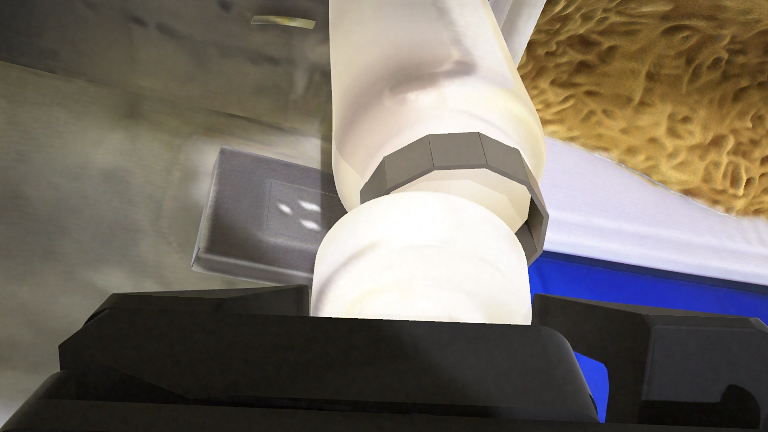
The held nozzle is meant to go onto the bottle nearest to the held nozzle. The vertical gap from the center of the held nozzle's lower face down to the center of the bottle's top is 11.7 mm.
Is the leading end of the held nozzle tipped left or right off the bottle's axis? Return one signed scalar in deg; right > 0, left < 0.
6

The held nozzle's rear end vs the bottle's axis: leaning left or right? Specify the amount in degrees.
6° left

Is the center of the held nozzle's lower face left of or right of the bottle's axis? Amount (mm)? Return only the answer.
10 mm left

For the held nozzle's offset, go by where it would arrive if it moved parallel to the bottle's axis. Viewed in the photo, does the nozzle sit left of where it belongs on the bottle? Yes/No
Yes
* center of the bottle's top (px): (454, 239)
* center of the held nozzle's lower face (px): (420, 275)
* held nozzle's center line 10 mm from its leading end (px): (420, 305)
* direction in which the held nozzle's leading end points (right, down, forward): [0.04, -0.67, 0.75]
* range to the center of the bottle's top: 19.6 cm
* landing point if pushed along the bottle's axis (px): (416, 243)
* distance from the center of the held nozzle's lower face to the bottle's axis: 10 mm
